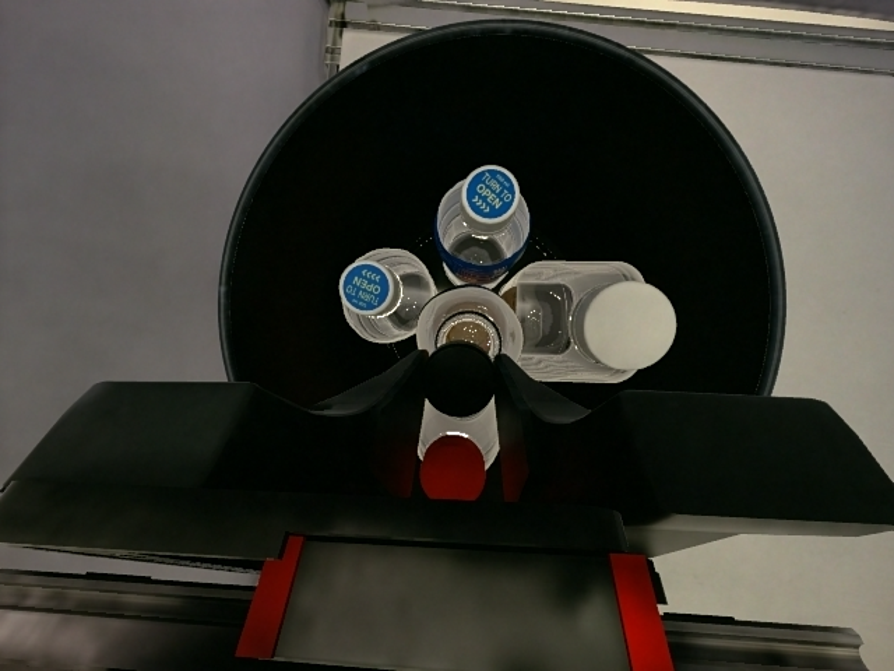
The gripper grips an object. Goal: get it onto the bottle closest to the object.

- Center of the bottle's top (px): (467, 346)
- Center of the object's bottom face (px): (459, 375)
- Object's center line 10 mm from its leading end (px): (458, 380)
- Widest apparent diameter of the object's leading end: 71 px
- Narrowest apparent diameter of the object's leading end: 70 px
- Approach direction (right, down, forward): [0.07, -0.06, 1.00]
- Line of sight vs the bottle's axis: 6°
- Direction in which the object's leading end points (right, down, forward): [0.07, -0.09, 0.99]
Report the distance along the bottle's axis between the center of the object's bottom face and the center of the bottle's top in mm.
Unclear from nearly end-on: roughly 0 to 4 mm. A side view would help.
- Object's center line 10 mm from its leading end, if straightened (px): (458, 379)
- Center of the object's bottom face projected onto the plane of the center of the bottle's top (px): (459, 374)
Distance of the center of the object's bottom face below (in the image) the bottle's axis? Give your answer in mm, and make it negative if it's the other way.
12.1
